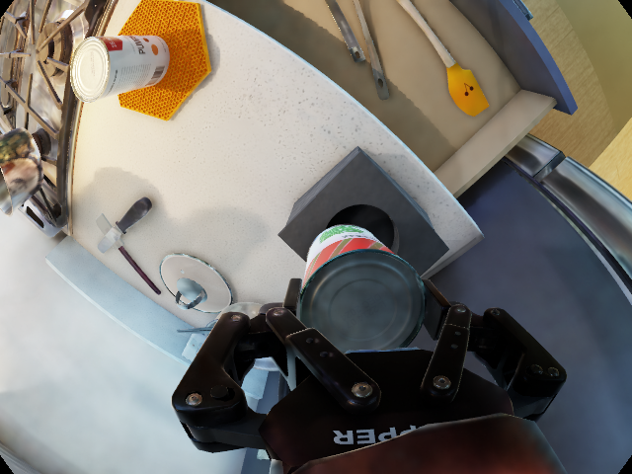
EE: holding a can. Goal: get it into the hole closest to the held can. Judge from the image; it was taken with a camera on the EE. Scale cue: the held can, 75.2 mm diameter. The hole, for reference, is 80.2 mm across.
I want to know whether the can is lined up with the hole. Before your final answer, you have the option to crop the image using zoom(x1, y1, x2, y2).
zoom(210, 170, 410, 370)
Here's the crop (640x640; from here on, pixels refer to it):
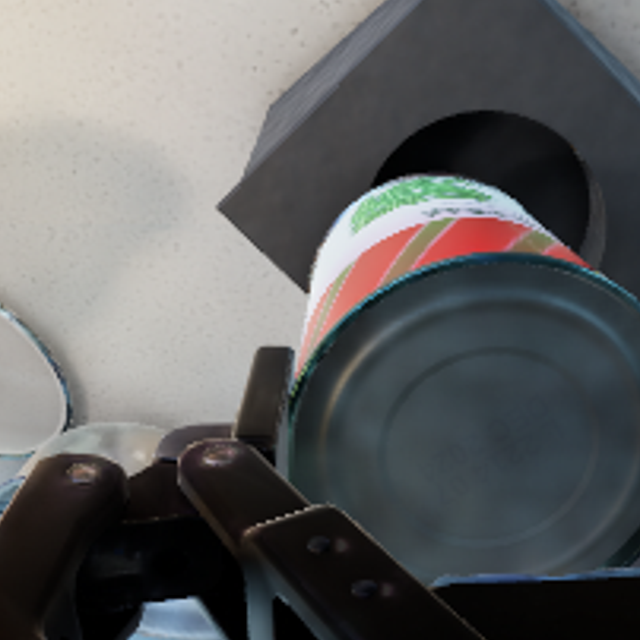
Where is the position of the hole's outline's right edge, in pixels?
(606, 221)
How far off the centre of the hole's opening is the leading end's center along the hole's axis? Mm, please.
Can't tell exactly at this size: probably 1 to 30 mm. A closer look would settle it.
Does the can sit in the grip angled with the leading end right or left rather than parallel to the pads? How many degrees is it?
0 deg
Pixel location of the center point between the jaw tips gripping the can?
(476, 376)
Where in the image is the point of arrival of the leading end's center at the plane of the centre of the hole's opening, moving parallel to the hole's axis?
(434, 269)
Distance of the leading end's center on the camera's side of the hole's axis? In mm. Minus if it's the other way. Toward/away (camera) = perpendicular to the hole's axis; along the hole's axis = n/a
-11.0
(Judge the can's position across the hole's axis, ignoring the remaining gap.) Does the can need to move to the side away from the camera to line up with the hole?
No
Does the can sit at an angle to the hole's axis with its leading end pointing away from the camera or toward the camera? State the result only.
Away
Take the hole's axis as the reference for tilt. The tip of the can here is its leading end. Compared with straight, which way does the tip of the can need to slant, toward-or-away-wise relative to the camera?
Toward the camera
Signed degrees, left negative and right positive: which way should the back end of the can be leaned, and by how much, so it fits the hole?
-6°
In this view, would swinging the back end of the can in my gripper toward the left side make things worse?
No
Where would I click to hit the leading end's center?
(433, 296)
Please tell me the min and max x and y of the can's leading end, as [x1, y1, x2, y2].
[308, 172, 555, 411]
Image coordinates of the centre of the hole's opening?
(485, 232)
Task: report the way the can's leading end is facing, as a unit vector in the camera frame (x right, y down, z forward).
[0.01, -0.17, 0.99]
